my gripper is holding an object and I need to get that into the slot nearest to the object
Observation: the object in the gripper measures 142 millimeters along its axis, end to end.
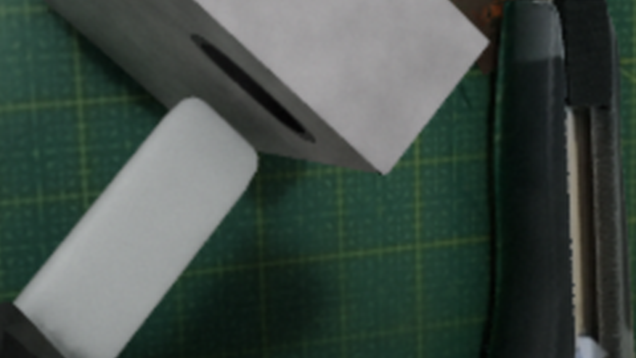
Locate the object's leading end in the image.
(228, 124)
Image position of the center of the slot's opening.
(253, 89)
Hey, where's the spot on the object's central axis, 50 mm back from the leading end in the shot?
(78, 313)
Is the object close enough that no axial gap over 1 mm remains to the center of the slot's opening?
No
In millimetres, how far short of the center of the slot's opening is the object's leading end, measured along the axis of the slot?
4.8 mm
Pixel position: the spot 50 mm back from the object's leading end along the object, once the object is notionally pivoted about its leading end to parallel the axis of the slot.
(80, 313)
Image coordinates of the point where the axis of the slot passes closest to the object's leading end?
(238, 109)
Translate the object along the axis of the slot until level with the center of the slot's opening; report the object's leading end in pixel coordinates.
(242, 106)
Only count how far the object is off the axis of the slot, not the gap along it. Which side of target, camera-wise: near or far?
Far.
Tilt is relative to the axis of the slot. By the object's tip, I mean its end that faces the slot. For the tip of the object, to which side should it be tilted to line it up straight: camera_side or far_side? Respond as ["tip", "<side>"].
["tip", "camera_side"]
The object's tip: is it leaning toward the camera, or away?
away
